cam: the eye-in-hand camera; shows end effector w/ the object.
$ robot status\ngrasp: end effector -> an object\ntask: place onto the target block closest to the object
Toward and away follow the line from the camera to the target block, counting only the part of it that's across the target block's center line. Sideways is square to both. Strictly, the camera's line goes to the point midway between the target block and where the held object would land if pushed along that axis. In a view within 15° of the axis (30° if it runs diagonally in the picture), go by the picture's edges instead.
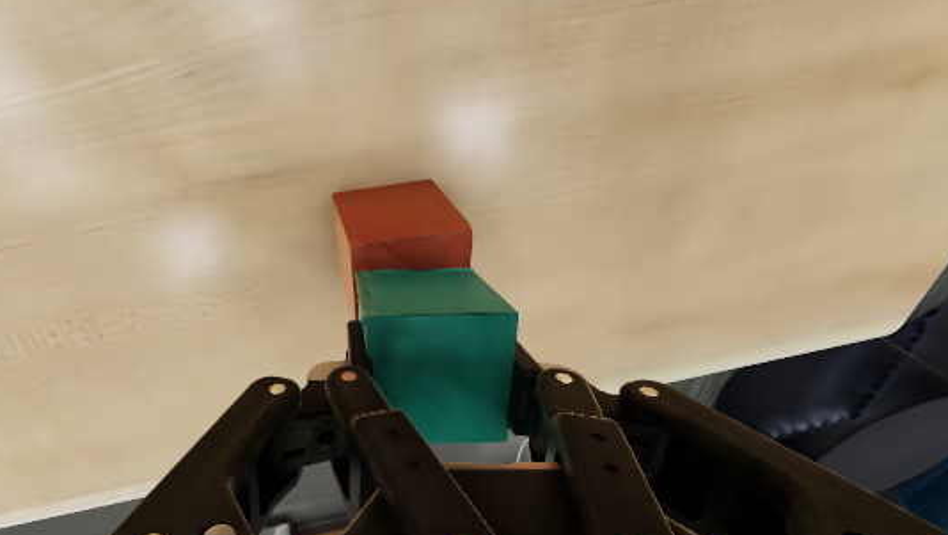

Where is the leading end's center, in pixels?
(413, 322)
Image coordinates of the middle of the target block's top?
(412, 288)
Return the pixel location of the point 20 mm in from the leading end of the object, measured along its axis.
(423, 344)
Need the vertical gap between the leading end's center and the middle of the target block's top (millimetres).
14.1
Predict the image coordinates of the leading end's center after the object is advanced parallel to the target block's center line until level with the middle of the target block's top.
(403, 301)
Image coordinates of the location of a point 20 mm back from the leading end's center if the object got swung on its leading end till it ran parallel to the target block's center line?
(429, 358)
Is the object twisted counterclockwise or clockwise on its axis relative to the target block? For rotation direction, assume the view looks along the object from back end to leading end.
clockwise
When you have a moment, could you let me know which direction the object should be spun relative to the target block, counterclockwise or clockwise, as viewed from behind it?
Counterclockwise
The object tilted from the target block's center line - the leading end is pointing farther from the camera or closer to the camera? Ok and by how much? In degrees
19.2° farther
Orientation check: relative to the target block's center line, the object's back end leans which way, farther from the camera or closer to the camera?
closer
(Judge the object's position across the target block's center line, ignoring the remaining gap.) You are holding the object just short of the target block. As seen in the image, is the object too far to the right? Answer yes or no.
No
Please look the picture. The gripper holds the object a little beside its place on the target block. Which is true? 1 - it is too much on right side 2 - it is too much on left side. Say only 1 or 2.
2
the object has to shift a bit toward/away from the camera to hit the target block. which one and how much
toward, 4.6 mm
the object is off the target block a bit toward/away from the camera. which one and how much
away, 4.6 mm
